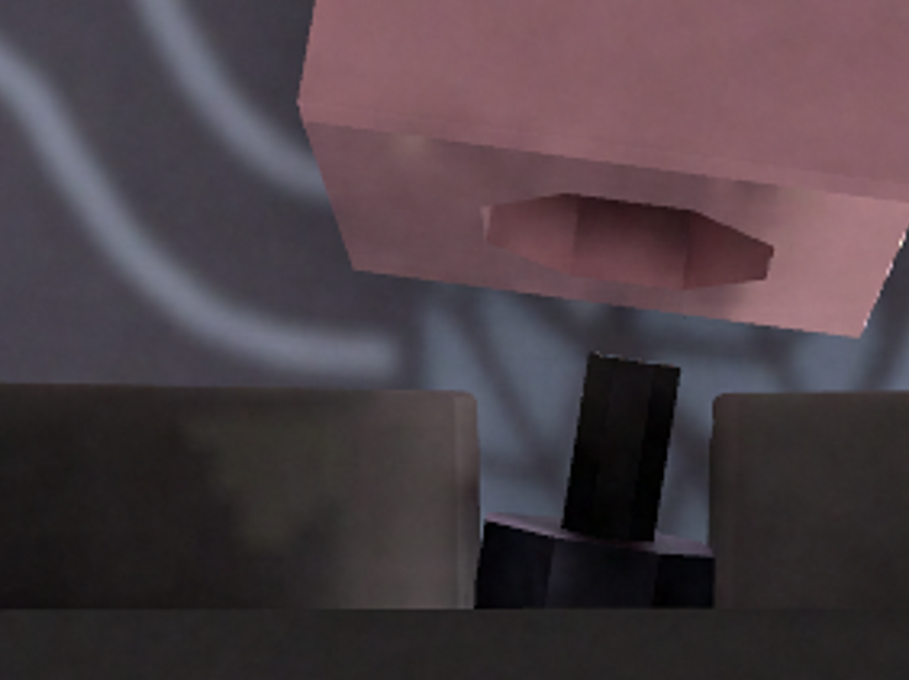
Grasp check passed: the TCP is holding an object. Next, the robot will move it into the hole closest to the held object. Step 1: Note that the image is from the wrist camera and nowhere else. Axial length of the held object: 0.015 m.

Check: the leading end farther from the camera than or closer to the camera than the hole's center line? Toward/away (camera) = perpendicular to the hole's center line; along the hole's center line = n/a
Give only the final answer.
farther

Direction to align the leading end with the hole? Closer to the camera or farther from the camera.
closer

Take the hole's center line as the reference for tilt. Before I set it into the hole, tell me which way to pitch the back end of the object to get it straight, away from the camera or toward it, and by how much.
Toward the camera by 14°

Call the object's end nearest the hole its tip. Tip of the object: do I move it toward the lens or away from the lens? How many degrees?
Away from the lens, 14°

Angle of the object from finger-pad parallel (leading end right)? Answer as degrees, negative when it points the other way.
+9

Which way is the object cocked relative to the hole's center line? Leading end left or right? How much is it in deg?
right, 1 degree

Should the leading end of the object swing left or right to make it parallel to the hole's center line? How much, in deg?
left, 1 degree

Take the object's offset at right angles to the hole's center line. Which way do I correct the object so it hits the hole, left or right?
left

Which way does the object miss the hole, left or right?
right
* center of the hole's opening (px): (627, 244)
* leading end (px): (634, 359)
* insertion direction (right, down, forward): [0.12, -0.96, 0.24]
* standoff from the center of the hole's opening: 3 mm
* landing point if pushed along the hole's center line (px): (644, 288)
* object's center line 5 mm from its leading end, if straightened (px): (617, 482)
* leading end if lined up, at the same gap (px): (616, 319)
